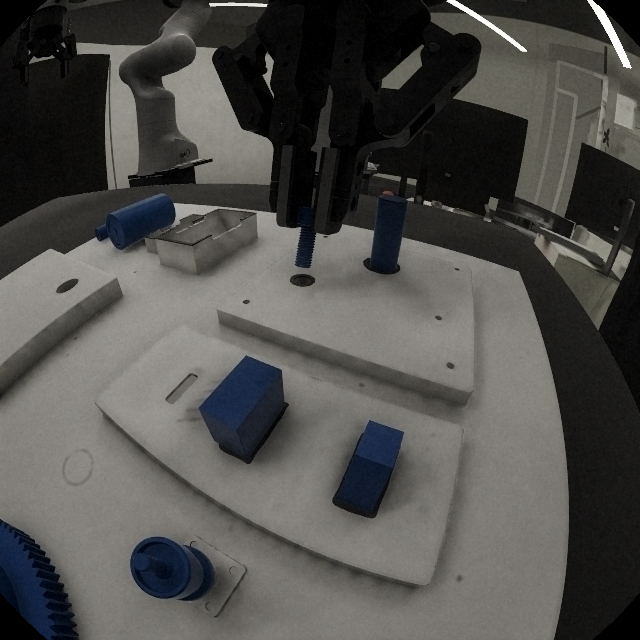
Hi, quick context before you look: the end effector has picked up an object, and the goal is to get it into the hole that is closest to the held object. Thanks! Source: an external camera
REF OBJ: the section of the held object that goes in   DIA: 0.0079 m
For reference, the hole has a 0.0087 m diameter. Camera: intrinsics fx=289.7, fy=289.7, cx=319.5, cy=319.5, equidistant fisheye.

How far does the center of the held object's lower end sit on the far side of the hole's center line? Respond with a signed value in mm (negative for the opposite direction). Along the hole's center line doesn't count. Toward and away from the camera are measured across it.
-4
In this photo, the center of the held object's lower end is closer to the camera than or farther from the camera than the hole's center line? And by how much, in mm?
4 mm closer
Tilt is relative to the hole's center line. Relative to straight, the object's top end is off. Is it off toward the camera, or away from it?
away
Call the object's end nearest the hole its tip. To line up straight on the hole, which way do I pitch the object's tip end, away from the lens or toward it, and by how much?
Away from the lens, 16°
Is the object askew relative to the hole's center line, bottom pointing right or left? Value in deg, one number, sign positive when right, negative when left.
-8
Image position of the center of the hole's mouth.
x=302, y=279
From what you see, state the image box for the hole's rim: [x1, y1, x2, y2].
[293, 275, 311, 284]
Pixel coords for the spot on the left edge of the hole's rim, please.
x=293, y=279
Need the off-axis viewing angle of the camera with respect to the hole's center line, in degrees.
60
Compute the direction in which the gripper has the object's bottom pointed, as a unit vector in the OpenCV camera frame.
[-0.17, 0.92, 0.35]
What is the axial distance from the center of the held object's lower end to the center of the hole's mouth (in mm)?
10
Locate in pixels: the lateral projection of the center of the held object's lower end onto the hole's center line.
x=302, y=262
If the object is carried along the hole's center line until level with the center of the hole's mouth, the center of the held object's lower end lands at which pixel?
x=302, y=283
